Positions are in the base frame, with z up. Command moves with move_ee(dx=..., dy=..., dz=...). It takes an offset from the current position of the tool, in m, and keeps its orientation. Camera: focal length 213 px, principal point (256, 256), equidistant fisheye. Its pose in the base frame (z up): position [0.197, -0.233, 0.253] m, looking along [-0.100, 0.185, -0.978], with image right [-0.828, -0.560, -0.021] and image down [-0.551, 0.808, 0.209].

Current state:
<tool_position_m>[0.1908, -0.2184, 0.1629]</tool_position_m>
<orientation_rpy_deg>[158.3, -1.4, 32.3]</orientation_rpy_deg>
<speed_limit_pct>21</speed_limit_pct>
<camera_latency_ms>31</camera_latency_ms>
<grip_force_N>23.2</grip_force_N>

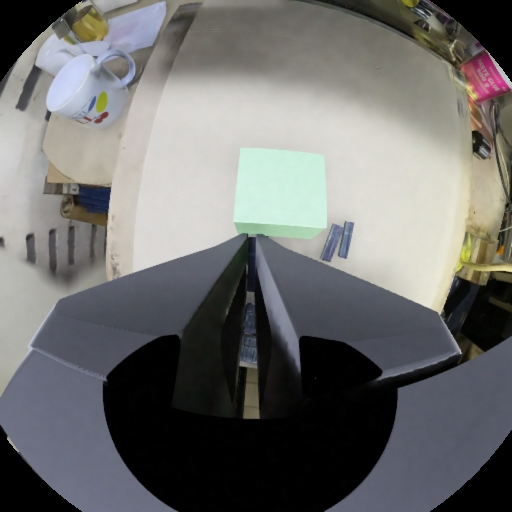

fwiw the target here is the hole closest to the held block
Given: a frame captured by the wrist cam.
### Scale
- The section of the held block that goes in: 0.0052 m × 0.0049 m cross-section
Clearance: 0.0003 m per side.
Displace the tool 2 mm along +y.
move_ee(dx=0.0000, dy=0.0020, dz=0.0000)
